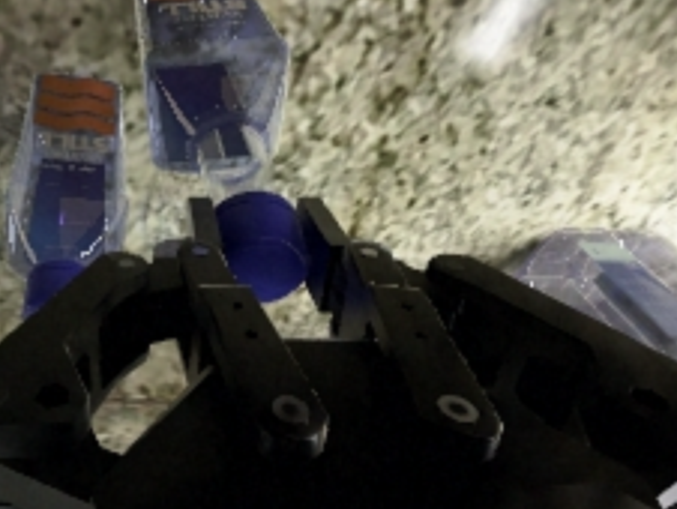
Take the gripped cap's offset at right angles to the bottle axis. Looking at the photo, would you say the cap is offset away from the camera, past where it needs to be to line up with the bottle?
Yes
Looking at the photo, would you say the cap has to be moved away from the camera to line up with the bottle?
No
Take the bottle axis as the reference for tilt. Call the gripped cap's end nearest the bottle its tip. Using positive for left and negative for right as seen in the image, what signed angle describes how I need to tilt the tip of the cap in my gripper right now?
5°
